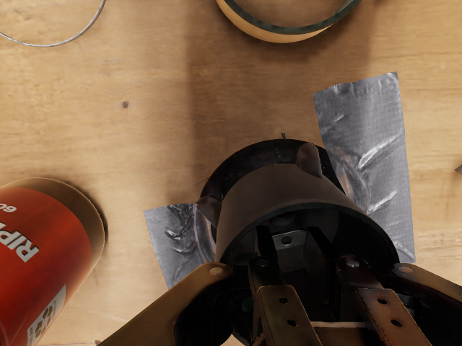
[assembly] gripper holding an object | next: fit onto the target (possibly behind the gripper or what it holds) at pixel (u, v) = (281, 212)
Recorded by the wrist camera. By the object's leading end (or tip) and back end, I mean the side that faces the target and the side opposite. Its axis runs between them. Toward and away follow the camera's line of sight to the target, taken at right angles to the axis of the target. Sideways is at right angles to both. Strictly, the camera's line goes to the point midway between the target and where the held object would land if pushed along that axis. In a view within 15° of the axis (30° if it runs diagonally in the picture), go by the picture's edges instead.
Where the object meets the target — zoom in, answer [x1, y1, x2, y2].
[230, 170, 330, 270]
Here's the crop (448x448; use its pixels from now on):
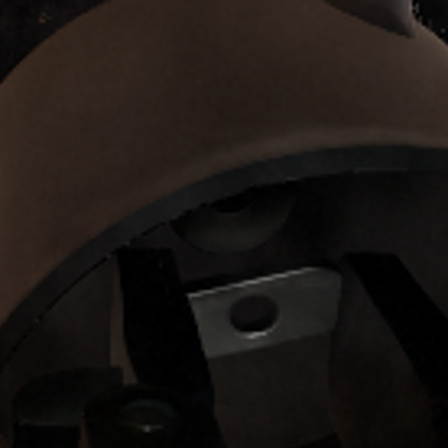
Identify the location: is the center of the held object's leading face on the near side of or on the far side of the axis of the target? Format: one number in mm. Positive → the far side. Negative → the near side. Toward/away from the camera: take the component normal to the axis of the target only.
5.2
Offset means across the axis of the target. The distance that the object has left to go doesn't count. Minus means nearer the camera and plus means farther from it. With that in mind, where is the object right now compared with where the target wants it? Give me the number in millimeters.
+5.2 mm
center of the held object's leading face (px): (248,302)
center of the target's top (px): (231,188)
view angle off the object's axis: 35°
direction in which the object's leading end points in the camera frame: [0.00, -0.36, 0.93]
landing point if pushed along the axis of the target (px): (220,231)
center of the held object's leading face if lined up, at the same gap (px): (261,255)
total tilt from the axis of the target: 6°
